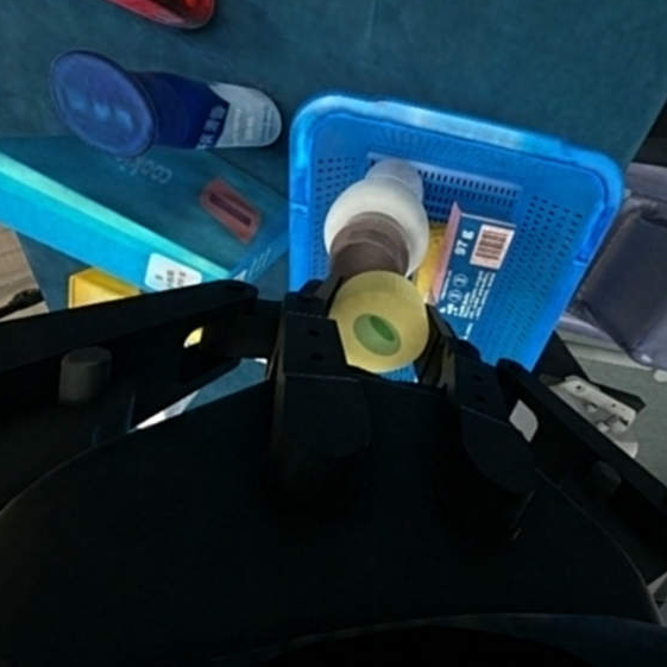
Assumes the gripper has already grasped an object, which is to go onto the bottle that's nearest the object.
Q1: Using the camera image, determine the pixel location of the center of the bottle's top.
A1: [364, 273]
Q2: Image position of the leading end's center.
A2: [380, 310]
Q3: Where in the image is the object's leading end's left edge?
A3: [334, 300]
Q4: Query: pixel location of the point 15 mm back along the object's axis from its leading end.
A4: [378, 331]
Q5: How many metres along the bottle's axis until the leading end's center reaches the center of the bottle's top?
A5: 0.0154 m
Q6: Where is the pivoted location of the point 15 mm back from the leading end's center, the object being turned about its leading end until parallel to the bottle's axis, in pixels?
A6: [376, 331]
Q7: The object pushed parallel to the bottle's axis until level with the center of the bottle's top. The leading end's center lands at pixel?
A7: [383, 293]
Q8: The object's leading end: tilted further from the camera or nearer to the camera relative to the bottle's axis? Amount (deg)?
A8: further, 1.4°
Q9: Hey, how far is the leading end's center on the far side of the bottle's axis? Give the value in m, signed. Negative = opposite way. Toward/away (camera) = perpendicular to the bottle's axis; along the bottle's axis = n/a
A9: 0.0081
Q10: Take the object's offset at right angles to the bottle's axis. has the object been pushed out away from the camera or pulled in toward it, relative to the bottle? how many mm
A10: pushed out away from the camera, 8.1 mm
